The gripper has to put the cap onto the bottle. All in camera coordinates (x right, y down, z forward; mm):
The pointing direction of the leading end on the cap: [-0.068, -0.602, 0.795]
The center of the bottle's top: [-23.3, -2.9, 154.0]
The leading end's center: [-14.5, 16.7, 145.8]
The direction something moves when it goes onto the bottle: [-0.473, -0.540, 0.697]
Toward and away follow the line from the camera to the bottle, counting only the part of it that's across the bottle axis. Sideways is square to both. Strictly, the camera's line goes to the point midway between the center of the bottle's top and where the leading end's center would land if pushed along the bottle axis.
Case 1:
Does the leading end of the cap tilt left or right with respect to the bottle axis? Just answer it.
right

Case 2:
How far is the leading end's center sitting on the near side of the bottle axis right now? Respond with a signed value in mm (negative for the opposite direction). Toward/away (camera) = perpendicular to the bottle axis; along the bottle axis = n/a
-10

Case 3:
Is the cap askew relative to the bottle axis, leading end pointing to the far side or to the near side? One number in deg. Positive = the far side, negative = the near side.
+10
